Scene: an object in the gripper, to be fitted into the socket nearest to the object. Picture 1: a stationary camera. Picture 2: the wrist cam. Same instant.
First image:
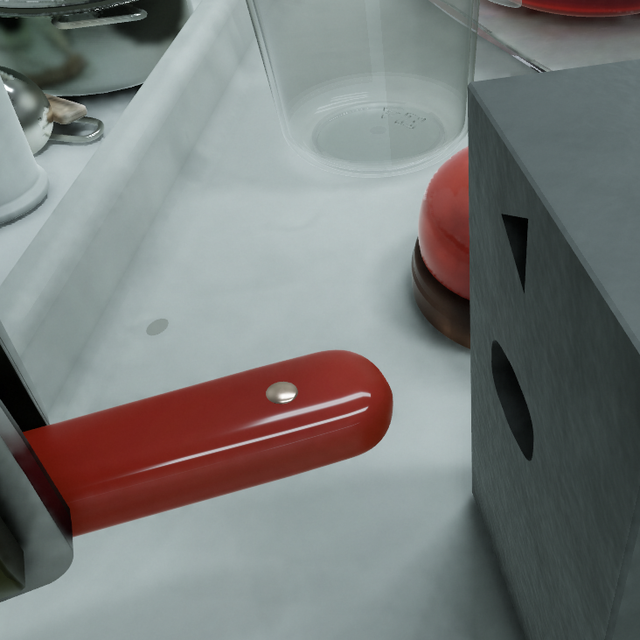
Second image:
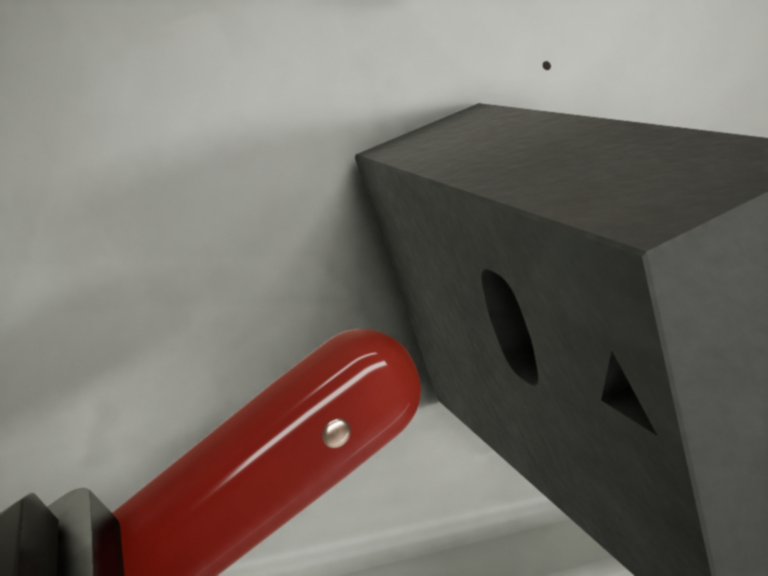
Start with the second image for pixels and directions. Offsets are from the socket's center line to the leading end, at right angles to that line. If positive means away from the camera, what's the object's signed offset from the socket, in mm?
-5 mm

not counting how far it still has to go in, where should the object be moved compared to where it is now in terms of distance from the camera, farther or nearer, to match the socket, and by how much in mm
farther, 5 mm

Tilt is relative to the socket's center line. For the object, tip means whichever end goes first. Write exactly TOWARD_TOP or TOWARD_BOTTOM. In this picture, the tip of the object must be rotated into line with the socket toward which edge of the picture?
TOWARD_BOTTOM

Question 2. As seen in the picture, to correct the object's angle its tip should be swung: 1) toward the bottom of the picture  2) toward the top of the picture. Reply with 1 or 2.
1

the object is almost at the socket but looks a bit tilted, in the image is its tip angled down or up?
its tip is angled up.

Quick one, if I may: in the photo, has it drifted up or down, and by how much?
Up, 4 mm

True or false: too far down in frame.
False

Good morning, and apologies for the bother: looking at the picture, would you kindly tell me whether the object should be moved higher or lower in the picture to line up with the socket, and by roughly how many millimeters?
Lower, by 4 mm
